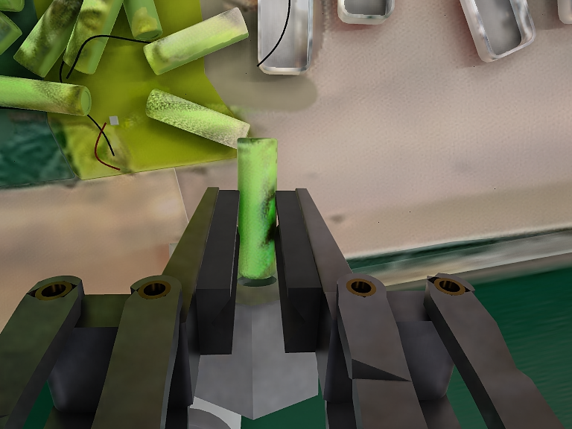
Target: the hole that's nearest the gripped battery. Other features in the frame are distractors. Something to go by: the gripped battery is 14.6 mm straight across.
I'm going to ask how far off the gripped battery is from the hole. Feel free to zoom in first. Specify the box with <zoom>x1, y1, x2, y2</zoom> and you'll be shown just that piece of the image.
<zoom>130, 130, 340, 340</zoom>
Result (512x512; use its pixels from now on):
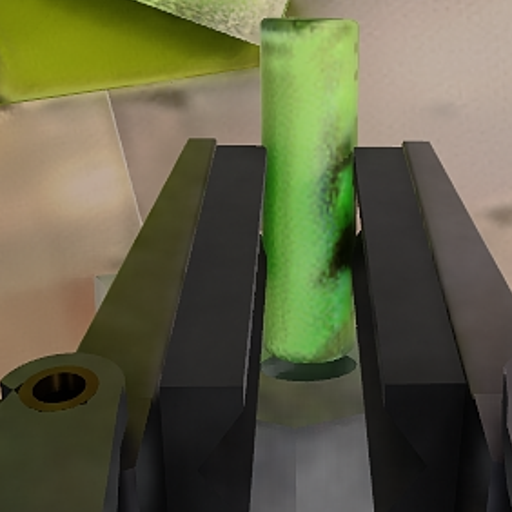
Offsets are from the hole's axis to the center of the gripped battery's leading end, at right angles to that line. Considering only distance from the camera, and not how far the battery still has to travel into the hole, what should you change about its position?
Move it closer to the camera
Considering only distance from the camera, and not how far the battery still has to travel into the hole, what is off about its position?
It is too far from the camera
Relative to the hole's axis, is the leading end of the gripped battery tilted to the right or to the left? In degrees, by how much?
1° left
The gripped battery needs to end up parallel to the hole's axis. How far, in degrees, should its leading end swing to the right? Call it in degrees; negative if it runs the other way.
1
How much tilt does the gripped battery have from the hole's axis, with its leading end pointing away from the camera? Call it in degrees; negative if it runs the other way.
4
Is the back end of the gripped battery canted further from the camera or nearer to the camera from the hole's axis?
nearer
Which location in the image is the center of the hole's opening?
(308, 365)
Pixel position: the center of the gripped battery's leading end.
(309, 347)
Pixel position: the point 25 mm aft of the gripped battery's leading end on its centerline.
(309, 195)
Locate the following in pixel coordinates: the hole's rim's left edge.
(258, 366)
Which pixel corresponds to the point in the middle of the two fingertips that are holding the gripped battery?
(309, 208)
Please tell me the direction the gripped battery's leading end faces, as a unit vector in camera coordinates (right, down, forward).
[-0.02, 0.98, 0.22]
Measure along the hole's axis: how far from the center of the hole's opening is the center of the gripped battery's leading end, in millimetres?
1.6 mm
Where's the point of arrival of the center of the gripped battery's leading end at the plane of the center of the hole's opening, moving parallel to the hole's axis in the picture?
(309, 357)
